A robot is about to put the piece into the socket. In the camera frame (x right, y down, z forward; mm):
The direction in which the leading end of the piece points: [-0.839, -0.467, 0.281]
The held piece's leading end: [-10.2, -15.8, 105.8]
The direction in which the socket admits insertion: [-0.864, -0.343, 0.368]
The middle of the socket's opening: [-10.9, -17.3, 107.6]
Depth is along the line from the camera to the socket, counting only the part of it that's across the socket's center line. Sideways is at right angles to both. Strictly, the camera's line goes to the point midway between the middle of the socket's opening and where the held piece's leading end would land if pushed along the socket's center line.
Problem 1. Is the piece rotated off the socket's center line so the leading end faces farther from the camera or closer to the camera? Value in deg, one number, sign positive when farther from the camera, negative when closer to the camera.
-4
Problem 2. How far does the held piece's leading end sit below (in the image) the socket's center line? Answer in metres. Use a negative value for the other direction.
0.0009
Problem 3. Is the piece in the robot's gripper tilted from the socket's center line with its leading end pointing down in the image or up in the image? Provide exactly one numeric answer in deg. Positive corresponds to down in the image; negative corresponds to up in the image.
-8
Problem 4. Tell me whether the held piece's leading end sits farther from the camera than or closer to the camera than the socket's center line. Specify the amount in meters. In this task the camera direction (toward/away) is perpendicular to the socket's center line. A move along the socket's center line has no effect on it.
closer, 0.0013 m
